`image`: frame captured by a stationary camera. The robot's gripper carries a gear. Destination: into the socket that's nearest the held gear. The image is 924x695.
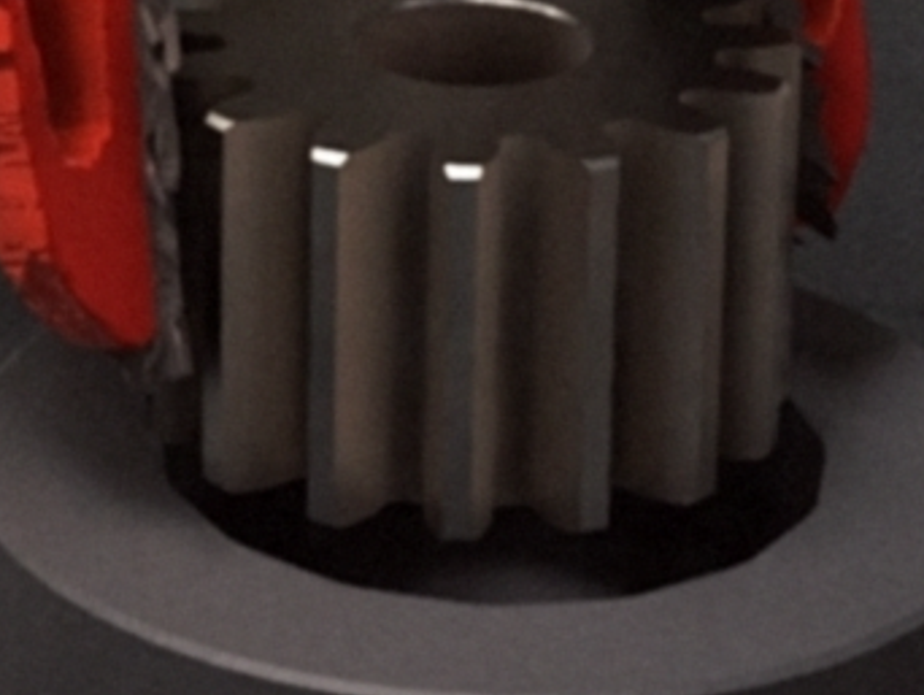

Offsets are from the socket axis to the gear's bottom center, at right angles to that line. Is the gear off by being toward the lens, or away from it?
Away from the lens, 2.7 mm.

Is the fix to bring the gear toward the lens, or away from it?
Toward the lens, 2.7 mm.

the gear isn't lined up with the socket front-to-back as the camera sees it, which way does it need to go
forward, toward the camera

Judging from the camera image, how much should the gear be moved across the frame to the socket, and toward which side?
2.1 mm toward the right
